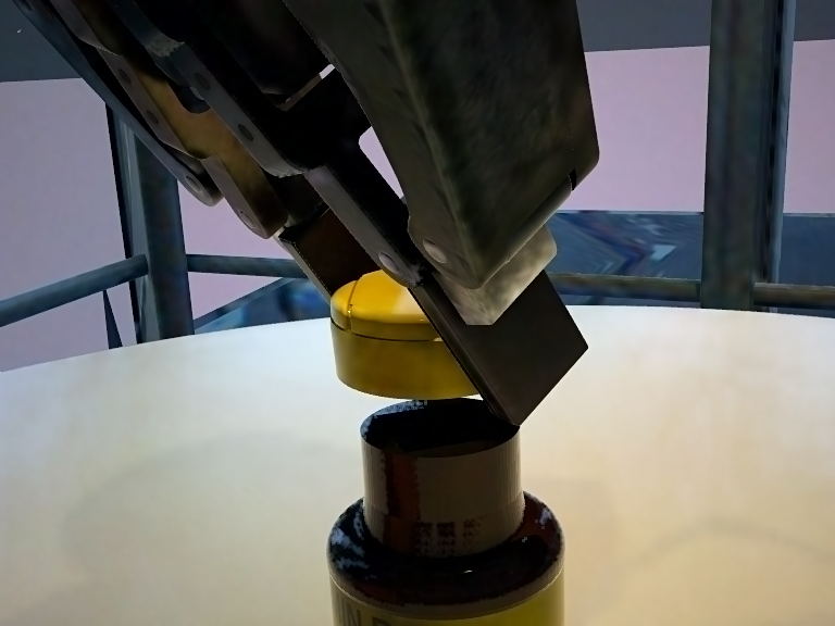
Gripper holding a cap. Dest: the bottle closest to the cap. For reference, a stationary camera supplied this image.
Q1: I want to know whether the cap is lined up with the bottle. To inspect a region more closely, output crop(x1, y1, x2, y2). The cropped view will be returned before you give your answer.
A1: crop(250, 200, 530, 480)
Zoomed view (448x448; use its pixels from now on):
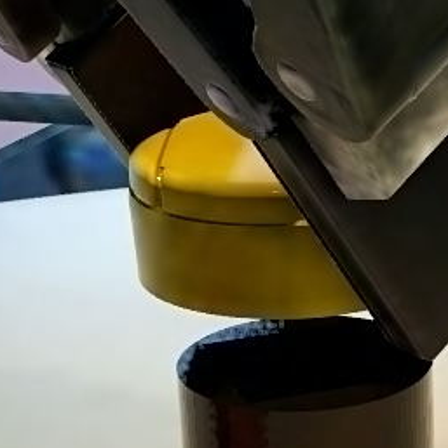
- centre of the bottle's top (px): (304, 359)
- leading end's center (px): (294, 262)
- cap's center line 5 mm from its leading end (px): (292, 225)
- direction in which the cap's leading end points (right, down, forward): [0.05, 0.96, 0.27]
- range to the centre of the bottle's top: 19.3 cm
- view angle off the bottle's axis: 68°
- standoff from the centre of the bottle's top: 11.8 mm
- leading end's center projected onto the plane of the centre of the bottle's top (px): (298, 349)

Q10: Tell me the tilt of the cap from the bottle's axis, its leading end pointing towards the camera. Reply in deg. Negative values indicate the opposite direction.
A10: -1

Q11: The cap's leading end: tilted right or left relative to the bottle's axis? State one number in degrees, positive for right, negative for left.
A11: 0

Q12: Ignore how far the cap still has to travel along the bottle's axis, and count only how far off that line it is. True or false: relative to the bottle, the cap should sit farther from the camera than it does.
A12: False

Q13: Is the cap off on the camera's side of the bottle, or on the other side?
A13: the other side
